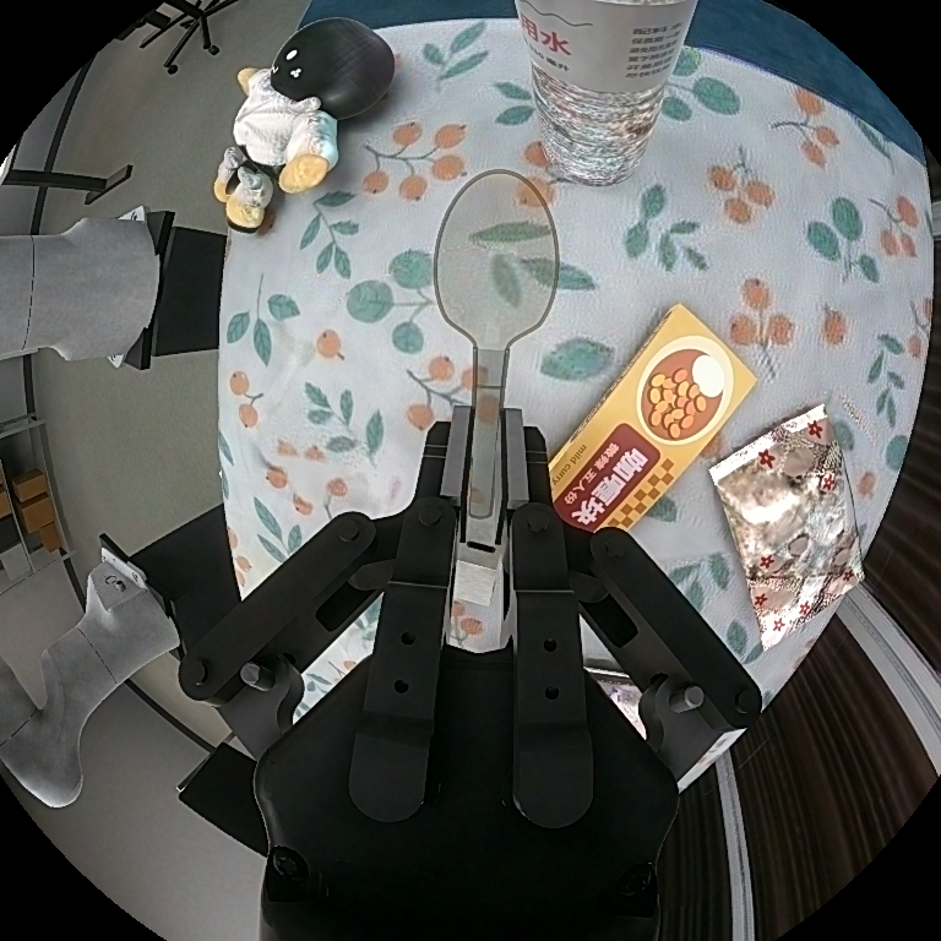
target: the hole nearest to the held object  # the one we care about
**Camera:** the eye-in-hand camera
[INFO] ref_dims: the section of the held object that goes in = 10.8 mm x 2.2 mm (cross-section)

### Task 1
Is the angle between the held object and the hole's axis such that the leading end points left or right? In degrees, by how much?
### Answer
0 degrees

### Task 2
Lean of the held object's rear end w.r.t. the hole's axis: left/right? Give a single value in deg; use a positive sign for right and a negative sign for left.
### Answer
0

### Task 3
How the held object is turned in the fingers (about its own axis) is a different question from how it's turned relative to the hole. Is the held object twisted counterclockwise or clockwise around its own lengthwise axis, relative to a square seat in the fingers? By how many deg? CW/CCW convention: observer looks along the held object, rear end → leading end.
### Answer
0 degrees

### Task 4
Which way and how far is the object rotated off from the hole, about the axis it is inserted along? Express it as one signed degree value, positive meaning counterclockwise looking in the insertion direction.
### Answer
+13°

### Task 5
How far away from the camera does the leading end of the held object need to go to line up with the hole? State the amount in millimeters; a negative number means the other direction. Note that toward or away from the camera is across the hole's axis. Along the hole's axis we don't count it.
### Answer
-1.8

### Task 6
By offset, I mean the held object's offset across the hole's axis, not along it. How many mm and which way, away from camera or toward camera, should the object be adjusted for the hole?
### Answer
1.8 mm toward the camera.

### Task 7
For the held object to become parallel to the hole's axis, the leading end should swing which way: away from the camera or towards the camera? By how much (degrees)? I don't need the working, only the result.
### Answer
Towards, 1 degree

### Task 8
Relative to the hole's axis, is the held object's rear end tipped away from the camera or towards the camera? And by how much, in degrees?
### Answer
Towards, 1 degree
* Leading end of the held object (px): (479, 518)
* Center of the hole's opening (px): (481, 547)
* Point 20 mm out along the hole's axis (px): (483, 525)
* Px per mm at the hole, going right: 2.1
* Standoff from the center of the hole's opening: 22.3 mm
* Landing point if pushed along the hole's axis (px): (477, 543)
